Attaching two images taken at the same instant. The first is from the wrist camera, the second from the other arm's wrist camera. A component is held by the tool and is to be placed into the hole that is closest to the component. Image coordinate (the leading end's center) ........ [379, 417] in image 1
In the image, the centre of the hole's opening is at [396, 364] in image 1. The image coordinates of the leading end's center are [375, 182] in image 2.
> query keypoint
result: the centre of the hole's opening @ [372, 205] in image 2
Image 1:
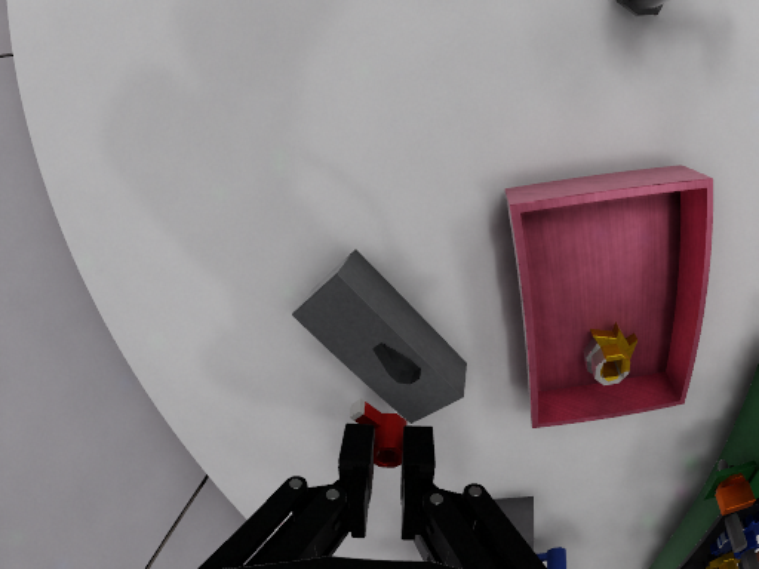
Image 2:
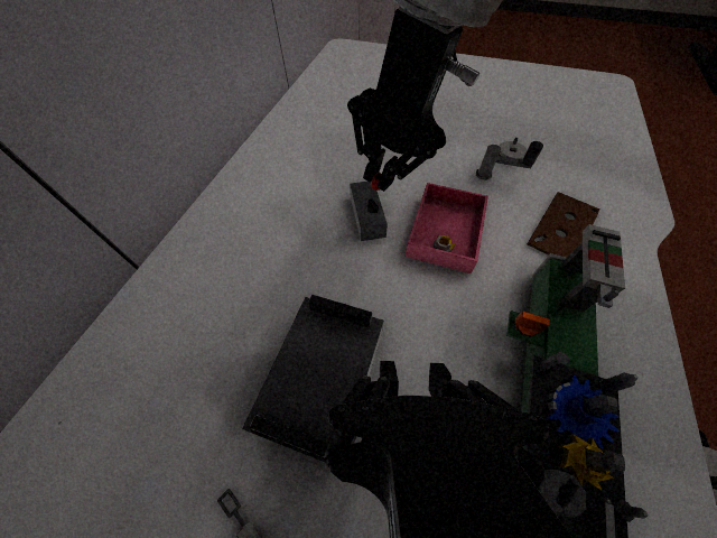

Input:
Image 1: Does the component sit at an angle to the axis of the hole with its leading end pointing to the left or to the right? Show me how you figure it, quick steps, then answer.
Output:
Leading end at [379, 417]
10 mm back along its center line: [377, 440]
If it were straight, that would be at [371, 439]
The difference has a component of 5.6 px to the right
At about 3.15 px/mm, that's 5.6 / 3.15 = 1.8 mm
Its rear end leans asin(1.8 / 10) = 10° that way, so its leading end points to the left
Answer: left
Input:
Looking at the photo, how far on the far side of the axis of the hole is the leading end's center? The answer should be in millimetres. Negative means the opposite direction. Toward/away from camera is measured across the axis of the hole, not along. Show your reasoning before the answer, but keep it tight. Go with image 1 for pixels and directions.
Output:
Image 1: leading end at [379, 417], hole at [396, 364]
Image 2: leading end at [375, 182], hole at [372, 205]
Let g be the gap along the axis, d the offset away from image 1's camera, and s the offset to the right in image 1
s ≈ 0.3 mm
In image 1 it looks 19.1 mm out along the axis: 0.65 g + 0.76 d = 19.1
In image 2 it looks 24.8 mm out along the axis: 0.7 g - 0.51 d - 0.5 s = 24.8
Solving: g = 33.2 mm, d = -3.3 mm
Answer: -3.3
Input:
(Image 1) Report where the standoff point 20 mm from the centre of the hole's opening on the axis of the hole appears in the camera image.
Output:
[385, 397]
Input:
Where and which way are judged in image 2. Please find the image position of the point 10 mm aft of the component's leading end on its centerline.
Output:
[377, 176]
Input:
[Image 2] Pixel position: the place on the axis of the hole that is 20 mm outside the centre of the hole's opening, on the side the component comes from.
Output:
[372, 193]
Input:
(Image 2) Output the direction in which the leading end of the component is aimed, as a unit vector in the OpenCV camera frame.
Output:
[-0.13, 0.44, 0.89]
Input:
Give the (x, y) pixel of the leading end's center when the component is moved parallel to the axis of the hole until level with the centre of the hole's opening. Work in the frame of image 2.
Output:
[374, 204]
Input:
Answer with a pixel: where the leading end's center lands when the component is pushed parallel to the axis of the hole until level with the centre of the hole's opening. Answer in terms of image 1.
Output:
[398, 358]
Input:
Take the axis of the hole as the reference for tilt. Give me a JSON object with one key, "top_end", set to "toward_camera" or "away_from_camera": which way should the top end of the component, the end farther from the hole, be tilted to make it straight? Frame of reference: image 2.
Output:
{"top_end": "away_from_camera"}
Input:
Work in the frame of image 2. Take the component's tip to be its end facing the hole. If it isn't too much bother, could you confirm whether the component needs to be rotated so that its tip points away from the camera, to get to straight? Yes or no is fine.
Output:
No
